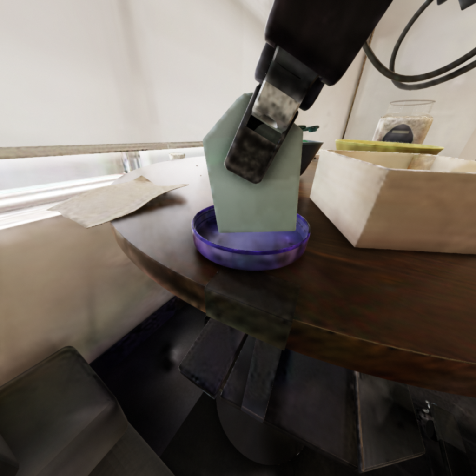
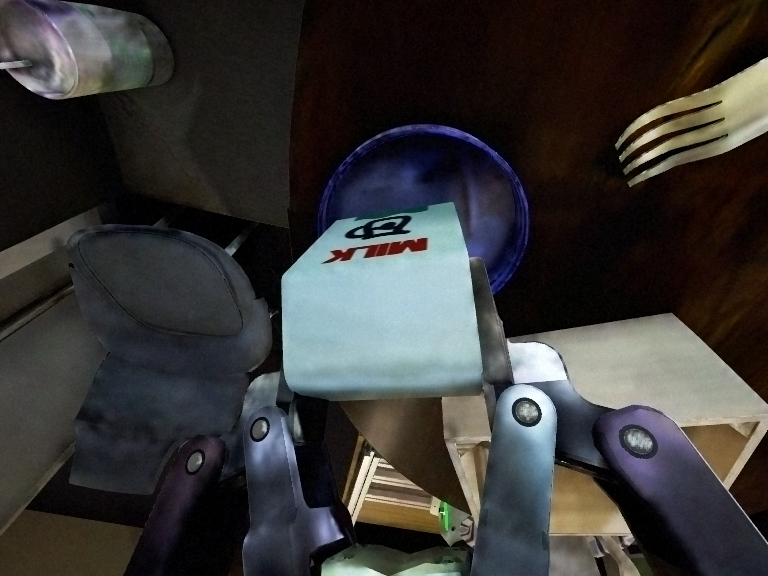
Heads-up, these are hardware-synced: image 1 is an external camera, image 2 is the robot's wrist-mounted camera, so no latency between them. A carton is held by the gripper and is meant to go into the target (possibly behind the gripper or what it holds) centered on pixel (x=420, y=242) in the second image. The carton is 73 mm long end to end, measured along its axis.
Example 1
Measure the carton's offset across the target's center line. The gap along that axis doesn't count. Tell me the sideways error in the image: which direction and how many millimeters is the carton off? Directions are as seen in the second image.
Left, 7.5 mm
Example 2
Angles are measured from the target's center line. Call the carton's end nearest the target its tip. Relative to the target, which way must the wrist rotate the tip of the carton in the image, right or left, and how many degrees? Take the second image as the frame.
Left, 2 degrees
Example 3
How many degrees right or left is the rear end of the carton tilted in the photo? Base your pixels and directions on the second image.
2° left.
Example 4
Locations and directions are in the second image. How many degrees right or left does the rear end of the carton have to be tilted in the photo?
2° right.
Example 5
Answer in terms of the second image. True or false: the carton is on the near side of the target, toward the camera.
False
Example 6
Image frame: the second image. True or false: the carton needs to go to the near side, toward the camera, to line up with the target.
True
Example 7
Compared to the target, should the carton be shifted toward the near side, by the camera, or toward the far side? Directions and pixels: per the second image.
Toward the near side, 7.4 mm.
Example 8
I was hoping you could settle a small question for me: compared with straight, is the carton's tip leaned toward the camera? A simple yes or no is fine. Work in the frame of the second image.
No
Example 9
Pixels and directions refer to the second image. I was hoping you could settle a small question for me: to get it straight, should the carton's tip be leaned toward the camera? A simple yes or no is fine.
Yes
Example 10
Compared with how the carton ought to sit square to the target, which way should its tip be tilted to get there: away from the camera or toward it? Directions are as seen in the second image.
Toward it
